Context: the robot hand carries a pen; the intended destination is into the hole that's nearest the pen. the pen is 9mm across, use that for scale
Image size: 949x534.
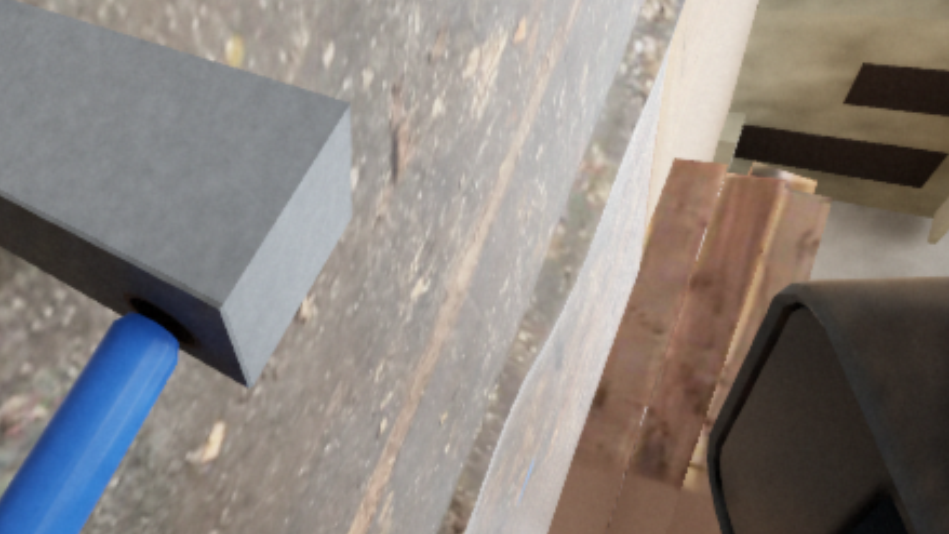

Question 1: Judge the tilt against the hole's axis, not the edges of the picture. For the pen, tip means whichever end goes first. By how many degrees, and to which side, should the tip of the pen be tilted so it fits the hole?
2.2° to the right
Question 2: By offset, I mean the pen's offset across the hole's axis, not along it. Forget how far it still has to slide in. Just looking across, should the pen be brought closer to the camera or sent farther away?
farther away
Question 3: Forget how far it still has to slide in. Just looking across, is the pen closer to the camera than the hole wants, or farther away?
closer
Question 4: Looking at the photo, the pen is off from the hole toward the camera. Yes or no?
Yes
